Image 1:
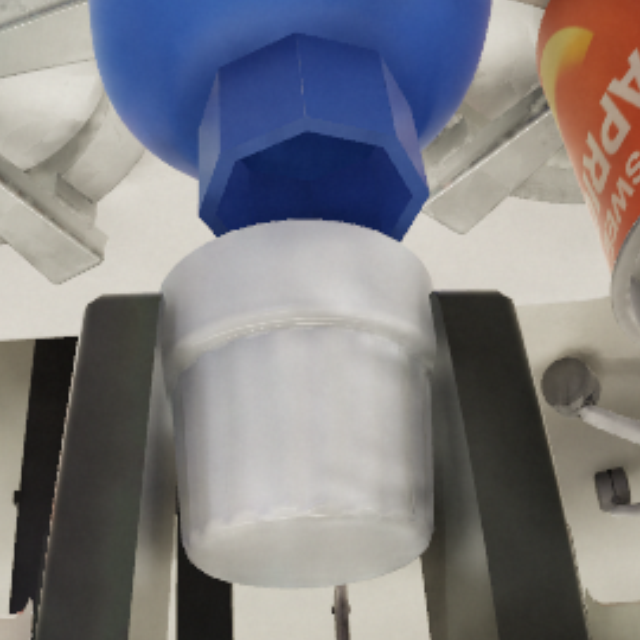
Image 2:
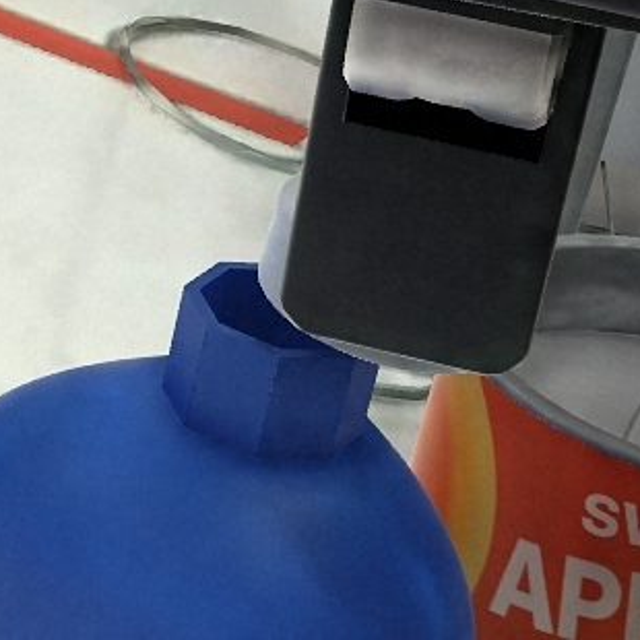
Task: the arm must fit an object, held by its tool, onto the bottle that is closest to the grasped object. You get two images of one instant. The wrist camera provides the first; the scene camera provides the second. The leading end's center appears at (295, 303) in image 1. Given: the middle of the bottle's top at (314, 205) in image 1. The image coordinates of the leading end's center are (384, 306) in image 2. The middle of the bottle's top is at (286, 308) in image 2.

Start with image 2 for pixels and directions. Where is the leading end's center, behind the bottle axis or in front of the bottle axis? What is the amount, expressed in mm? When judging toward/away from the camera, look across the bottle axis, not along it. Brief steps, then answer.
Image 2: leading end at (384, 306), bottle at (286, 308)
Image 1: leading end at (295, 303), bottle at (314, 205)
Let g be the gap along the axis, d the offset away from image 2's camera, and s the offset to the right in image 2
s ≈ 8.8 mm
In image 2 it looks 2.3 mm out along the axis: 0.9 g + 0.44 d - 0.01 s = 2.3
In image 1 it looks -2.7 mm across the axis (right is positive): 1.0 d - 0.08 s = -2.7
Solving: g = 3.6 mm, d = -2.0 mm
Answer: In front, 2.0 mm
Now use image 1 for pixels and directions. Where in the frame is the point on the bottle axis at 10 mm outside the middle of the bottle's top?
(325, 300)
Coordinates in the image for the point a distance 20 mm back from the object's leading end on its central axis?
(305, 515)
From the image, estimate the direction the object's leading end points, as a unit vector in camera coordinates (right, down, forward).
[0.01, -0.82, 0.57]
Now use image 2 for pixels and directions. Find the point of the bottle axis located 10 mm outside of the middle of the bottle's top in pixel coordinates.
(310, 214)
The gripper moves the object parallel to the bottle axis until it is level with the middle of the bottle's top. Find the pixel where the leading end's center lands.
(375, 340)
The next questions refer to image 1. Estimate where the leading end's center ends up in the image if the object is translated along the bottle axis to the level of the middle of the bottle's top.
(292, 272)
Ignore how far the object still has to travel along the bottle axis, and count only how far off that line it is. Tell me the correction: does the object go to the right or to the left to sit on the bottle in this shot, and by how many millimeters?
To the right, 2.5 millimeters
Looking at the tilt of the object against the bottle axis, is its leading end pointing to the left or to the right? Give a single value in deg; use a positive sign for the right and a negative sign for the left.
1
